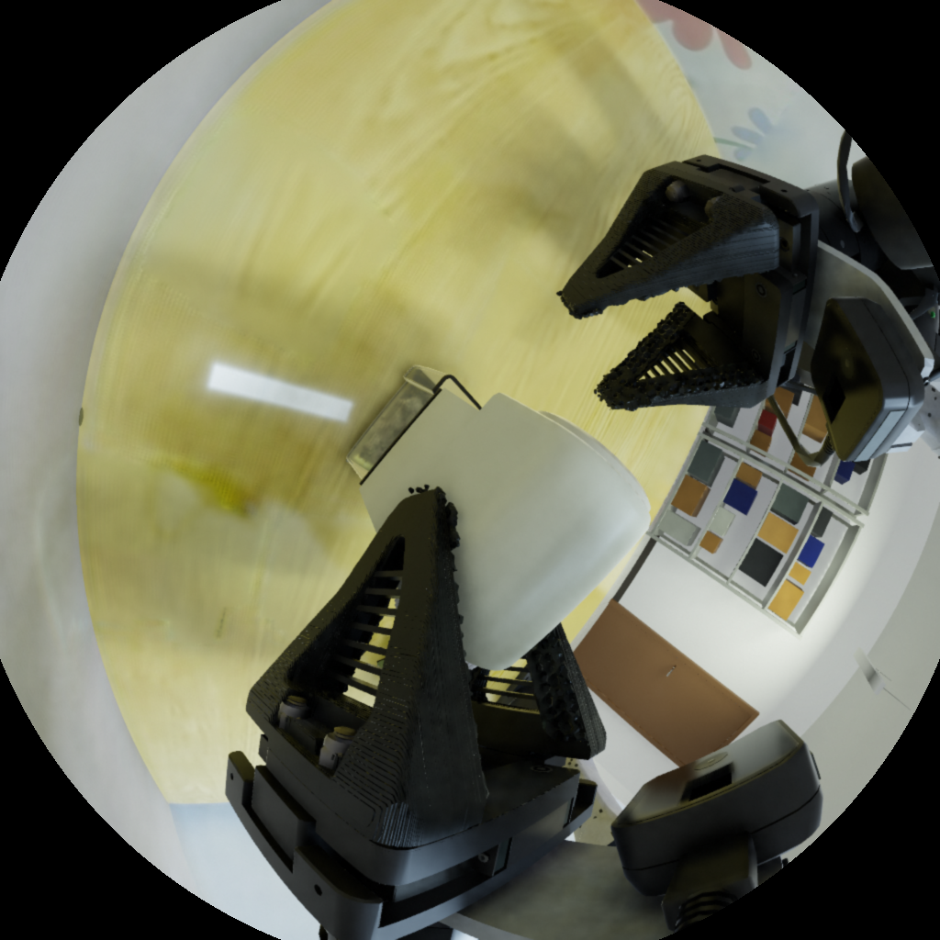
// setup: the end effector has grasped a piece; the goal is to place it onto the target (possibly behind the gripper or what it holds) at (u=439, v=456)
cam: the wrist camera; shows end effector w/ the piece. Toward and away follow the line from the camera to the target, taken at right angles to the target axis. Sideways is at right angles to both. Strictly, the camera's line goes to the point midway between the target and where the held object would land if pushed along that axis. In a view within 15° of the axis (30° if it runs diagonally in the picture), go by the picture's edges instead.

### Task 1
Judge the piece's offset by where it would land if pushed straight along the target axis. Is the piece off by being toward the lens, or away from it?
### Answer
Toward the lens, 3 mm.
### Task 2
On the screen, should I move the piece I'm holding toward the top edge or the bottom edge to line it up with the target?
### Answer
top
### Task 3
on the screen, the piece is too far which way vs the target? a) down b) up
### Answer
a
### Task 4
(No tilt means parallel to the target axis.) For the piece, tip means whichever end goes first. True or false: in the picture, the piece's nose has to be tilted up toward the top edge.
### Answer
False
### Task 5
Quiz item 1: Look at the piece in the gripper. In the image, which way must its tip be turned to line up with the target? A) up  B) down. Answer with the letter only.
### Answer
B
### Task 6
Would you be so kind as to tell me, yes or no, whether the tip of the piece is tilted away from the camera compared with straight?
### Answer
Yes
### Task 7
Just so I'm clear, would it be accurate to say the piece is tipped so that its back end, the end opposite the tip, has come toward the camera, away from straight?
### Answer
Yes
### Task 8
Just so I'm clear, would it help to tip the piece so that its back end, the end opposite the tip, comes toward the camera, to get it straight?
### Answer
No
